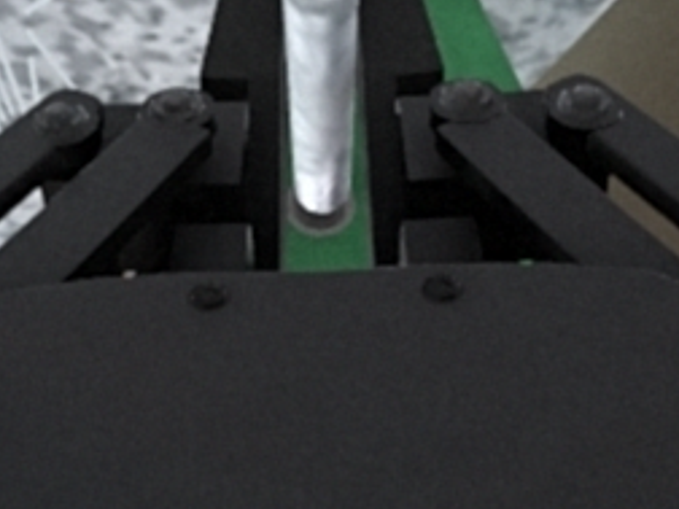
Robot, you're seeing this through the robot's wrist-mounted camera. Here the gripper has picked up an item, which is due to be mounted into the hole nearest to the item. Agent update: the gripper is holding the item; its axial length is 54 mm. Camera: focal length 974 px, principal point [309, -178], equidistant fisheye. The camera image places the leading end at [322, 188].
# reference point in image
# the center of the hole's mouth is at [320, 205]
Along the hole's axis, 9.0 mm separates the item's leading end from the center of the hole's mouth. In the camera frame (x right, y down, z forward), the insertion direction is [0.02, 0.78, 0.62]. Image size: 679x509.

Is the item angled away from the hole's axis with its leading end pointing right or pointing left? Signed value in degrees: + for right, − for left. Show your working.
Leading end at [322, 188]
30 mm back along its center line: [321, 84]
If it were straight, that would be at [321, 68]
The difference has a component of 0.1 px right
At about 8.14 px/mm, that's 0.1 / 8.14 = 0.0 mm
Its rear end leans asin(0.0 / 30) = 0° that way
Answer: 0
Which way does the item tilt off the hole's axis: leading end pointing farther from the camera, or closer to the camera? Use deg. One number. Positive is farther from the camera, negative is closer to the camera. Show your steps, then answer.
If it were straight, the item would be seen about 30° from end-on
It's seen about 25° from end-on
Its rear end leans 30 - 25 = 5° closer to the camera, so its leading end points farther from the camera
Answer: 5
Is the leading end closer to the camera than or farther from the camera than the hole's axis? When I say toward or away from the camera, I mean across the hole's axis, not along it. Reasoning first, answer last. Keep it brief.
Leading end at [322, 188], hole at [320, 205]
Gap along the axis ≈ 9.0 mm
Pushed straight in, it lands at [323, 216]
Its miss has a component of 11.6 px closer to the camera
Scale that way ≈ 5.51 px/mm
Offset = 11.6 / 5.51 = 2.1 mm
Answer: closer
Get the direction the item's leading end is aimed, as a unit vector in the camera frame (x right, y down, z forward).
[0.01, 0.73, 0.68]
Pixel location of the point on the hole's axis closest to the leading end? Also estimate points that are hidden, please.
[319, 176]
